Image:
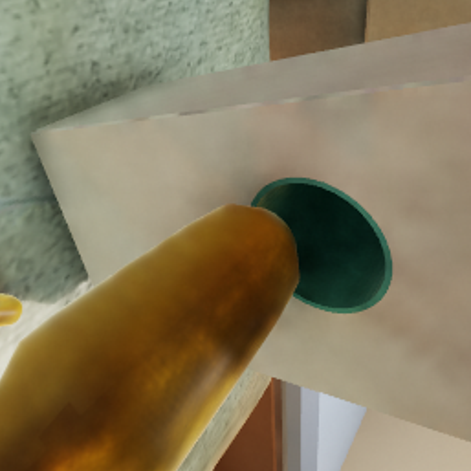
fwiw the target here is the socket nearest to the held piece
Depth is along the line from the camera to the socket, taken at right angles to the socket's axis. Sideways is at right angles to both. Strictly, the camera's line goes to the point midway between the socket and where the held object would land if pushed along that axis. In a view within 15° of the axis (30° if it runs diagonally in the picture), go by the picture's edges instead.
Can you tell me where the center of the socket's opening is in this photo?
(313, 247)

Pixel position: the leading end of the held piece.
(272, 231)

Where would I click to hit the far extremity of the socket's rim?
(280, 281)

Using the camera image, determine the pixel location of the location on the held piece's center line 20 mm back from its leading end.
(194, 308)

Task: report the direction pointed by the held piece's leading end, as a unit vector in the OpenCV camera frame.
[0.67, -0.50, 0.55]

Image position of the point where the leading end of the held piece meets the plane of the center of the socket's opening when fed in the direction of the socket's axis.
(284, 218)

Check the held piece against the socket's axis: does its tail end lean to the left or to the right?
left

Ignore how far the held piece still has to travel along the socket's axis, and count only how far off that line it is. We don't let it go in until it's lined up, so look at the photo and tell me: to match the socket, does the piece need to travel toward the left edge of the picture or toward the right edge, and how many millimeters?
Toward the right edge, 7.4 mm

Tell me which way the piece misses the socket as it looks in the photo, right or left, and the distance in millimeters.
Left, 7.4 millimeters

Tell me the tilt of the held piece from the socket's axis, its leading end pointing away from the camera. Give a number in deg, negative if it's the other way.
-13

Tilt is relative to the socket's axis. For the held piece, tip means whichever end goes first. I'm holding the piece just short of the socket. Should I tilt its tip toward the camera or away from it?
Away from the camera.
